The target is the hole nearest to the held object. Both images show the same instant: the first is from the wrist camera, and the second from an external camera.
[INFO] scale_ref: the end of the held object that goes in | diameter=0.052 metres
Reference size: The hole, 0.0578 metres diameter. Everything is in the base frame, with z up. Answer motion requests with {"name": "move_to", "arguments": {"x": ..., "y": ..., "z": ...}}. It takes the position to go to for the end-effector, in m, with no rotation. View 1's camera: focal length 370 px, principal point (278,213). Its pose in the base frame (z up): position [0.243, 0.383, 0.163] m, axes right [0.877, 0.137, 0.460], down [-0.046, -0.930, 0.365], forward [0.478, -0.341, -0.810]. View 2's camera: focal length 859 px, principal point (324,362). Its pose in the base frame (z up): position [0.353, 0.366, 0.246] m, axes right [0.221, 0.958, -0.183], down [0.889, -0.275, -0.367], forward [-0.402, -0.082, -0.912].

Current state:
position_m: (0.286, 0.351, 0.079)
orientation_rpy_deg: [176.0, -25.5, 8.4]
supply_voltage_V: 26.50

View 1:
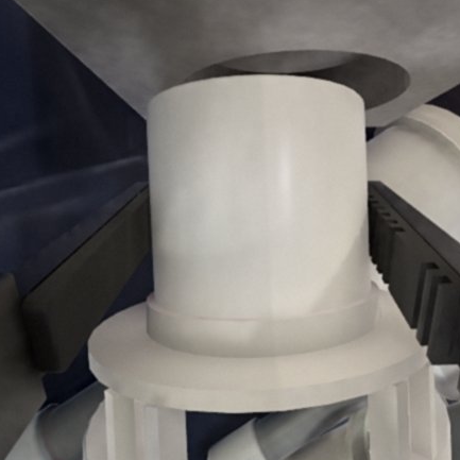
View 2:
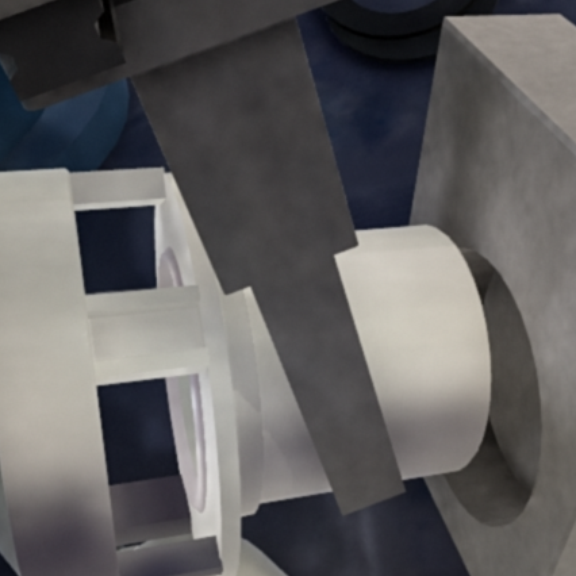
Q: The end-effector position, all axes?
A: (0.286, 0.351, 0.079)

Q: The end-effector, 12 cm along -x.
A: {"name": "move_to", "arguments": {"x": 0.166, "y": 0.351, "z": 0.079}}

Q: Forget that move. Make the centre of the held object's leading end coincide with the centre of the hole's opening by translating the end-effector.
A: {"name": "move_to", "arguments": {"x": 0.296, "y": 0.355, "z": 0.078}}
